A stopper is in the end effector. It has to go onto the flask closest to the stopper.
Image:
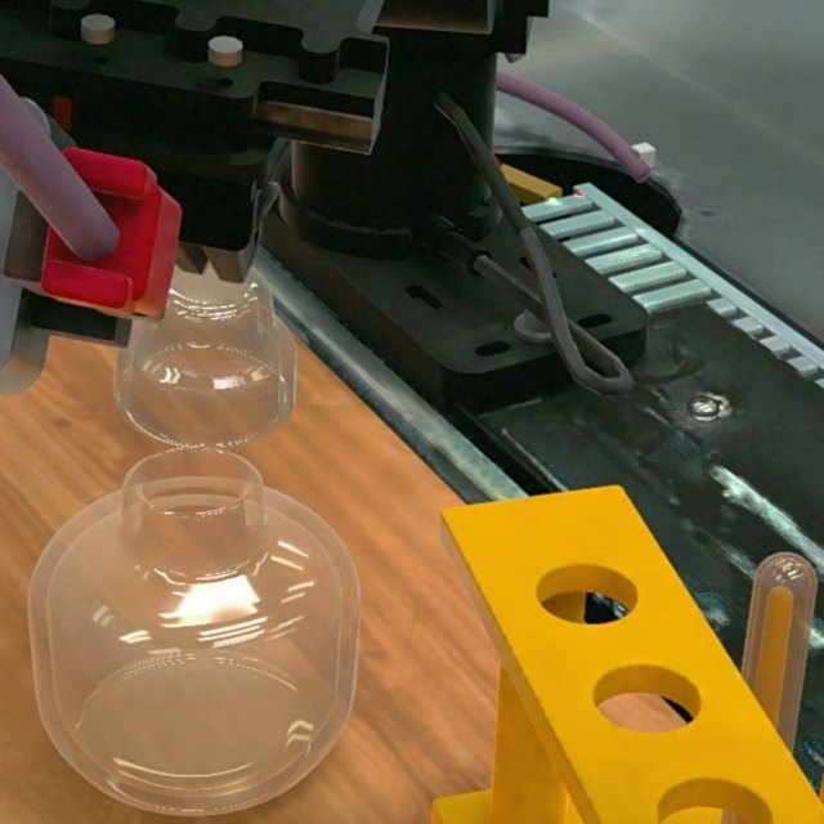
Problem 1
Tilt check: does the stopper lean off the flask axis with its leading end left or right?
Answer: left
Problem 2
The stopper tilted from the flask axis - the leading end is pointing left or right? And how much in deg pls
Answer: 3° left
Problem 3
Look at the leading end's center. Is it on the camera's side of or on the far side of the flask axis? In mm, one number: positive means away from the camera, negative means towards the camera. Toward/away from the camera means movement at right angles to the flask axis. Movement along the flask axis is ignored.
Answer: +0.6
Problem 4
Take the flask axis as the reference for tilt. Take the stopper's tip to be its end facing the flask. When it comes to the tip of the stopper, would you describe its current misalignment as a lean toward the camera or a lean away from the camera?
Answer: Away
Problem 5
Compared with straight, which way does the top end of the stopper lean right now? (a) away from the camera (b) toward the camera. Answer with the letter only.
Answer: b
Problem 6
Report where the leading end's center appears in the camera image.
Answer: [204, 396]
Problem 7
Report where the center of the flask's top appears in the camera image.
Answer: [192, 479]
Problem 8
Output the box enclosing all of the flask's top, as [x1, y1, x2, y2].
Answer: [125, 443, 260, 517]
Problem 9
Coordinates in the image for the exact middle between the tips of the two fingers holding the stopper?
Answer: [205, 283]
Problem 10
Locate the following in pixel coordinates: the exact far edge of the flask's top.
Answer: [192, 443]
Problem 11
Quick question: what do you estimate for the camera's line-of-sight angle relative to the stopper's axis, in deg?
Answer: 53
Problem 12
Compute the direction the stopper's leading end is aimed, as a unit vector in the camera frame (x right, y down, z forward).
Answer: [-0.09, 0.79, 0.61]
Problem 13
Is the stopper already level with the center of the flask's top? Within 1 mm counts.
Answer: no
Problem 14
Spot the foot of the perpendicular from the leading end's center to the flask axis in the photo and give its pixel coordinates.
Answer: [191, 398]
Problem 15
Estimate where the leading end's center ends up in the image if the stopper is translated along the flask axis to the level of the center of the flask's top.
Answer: [205, 478]
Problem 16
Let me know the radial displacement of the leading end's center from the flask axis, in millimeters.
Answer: 2.9
